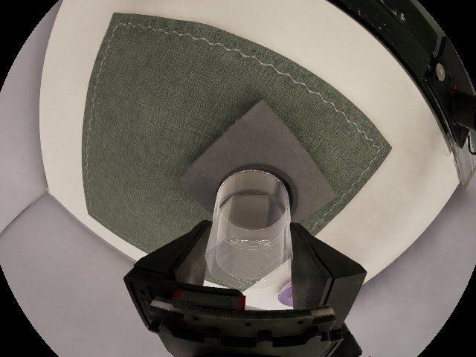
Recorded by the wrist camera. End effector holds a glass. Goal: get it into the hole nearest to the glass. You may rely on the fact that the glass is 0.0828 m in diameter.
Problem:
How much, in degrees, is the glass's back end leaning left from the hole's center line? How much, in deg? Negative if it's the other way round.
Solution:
-1
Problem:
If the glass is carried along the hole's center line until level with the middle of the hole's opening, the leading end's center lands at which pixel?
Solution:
(252, 201)
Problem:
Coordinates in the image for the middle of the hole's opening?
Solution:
(257, 202)
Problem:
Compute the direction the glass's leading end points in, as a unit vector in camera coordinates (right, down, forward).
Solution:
[0.10, -0.41, 0.91]
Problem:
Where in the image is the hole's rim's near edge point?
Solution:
(259, 168)
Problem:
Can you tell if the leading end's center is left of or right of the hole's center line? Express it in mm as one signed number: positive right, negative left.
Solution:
-4.9
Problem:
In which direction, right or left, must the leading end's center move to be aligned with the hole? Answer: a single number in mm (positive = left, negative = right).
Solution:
-4.9
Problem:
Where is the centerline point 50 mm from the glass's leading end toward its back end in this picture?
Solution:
(251, 233)
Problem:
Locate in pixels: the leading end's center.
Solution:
(252, 203)
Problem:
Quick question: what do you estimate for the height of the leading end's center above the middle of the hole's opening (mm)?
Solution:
3.4 mm
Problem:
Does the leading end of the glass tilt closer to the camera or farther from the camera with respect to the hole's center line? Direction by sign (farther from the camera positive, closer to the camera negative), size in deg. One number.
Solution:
3
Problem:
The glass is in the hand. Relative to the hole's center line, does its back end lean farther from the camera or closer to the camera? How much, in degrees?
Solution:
closer, 3°
